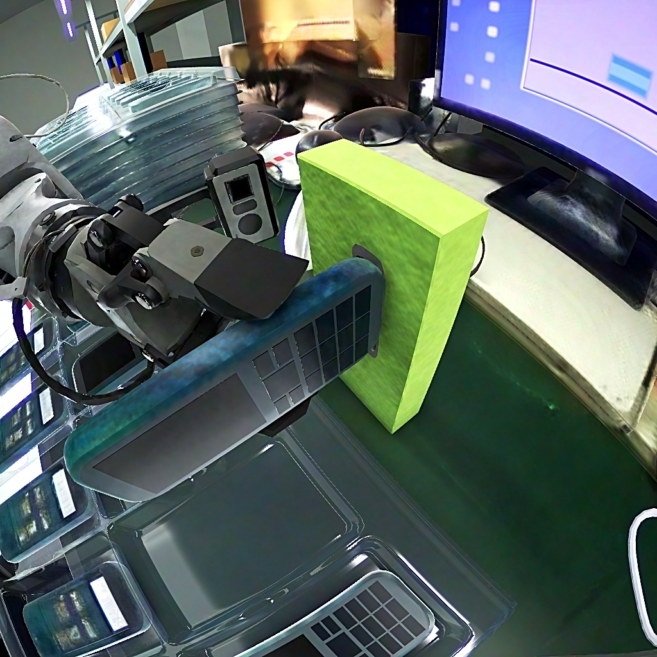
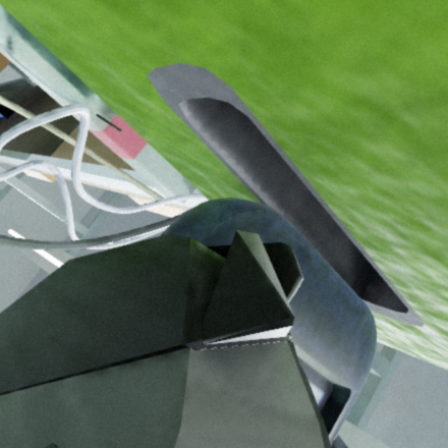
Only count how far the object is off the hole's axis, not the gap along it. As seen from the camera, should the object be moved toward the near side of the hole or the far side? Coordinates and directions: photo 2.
near
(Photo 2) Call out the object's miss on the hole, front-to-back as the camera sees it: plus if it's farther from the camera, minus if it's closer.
+12.4 mm
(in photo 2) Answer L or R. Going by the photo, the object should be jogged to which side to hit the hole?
L
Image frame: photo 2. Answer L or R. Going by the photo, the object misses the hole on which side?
R
